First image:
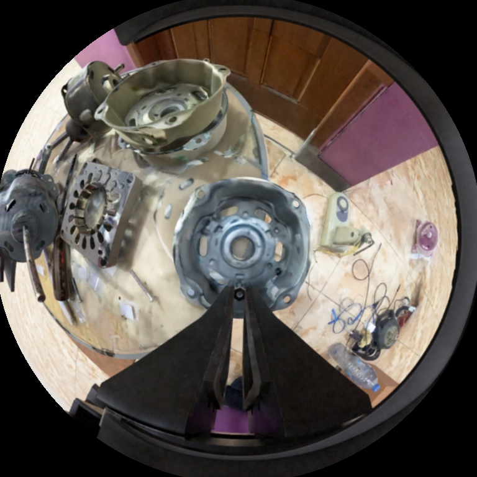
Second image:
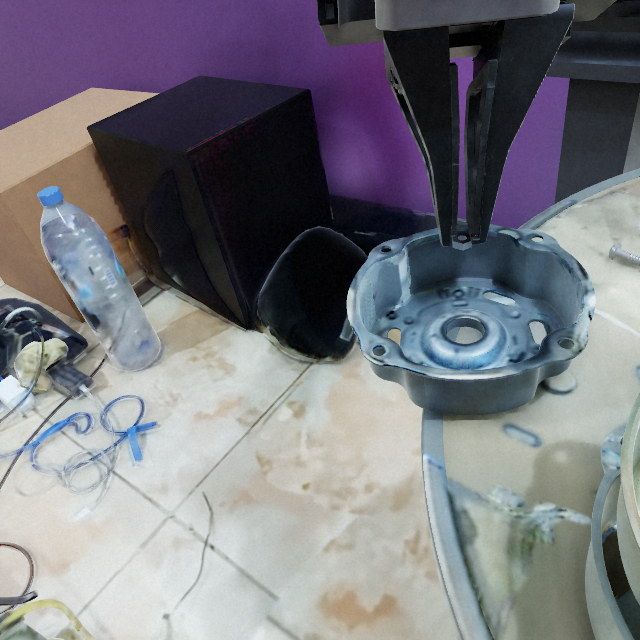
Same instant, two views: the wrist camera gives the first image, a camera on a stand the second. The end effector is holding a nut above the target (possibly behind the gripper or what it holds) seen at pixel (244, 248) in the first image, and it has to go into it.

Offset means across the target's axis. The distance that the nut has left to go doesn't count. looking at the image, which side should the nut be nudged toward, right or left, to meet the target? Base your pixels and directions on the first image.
right
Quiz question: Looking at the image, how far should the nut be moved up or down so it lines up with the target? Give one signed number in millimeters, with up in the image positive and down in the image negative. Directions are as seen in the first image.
+26 mm
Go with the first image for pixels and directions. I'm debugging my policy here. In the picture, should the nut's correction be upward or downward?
Upward
